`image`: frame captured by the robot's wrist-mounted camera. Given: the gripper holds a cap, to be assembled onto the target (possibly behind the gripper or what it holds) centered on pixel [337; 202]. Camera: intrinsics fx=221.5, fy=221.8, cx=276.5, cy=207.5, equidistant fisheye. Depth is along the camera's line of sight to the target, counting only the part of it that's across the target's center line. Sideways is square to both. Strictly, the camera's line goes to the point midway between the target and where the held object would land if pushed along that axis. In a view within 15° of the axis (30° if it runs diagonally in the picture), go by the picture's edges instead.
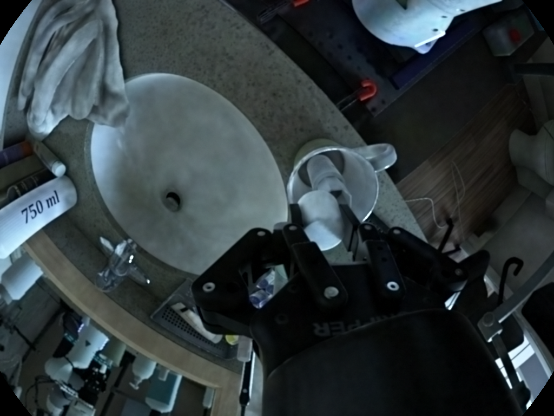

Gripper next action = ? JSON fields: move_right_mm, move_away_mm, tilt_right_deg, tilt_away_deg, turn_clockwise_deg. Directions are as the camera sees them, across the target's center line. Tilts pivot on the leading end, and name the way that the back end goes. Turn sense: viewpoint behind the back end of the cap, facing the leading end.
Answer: {"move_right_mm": 17.7, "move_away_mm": 10.8, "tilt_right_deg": 3, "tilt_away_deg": -9, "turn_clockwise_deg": 0}
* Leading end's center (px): (316, 207)
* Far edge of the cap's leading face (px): (323, 221)
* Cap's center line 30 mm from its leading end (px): (322, 231)
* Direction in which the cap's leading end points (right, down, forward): [0.02, -0.58, 0.81]
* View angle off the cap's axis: 36°
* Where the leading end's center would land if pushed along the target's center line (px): (314, 199)
